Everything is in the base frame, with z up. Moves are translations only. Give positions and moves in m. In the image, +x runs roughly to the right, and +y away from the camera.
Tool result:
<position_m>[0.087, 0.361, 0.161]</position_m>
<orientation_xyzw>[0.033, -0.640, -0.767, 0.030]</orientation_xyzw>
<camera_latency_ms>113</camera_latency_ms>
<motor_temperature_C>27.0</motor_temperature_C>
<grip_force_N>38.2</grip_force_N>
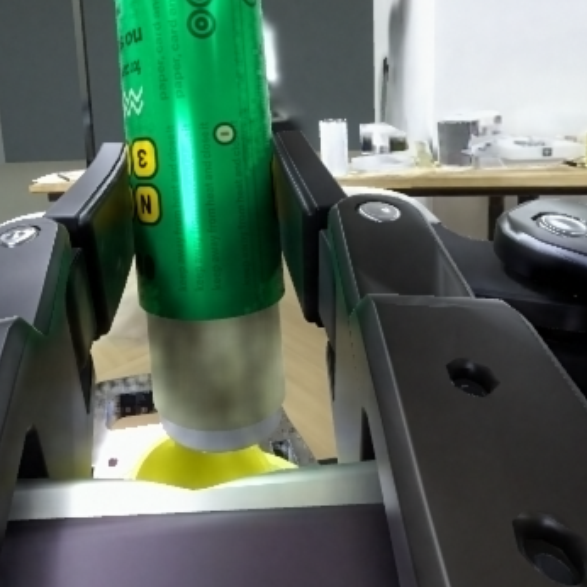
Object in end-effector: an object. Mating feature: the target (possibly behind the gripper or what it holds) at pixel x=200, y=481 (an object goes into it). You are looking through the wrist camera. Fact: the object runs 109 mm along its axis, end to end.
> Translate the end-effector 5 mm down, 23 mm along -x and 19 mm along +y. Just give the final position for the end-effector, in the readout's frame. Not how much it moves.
[0.064, 0.380, 0.156]

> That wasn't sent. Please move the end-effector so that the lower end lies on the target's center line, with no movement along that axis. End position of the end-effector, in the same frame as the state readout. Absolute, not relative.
[0.082, 0.360, 0.161]
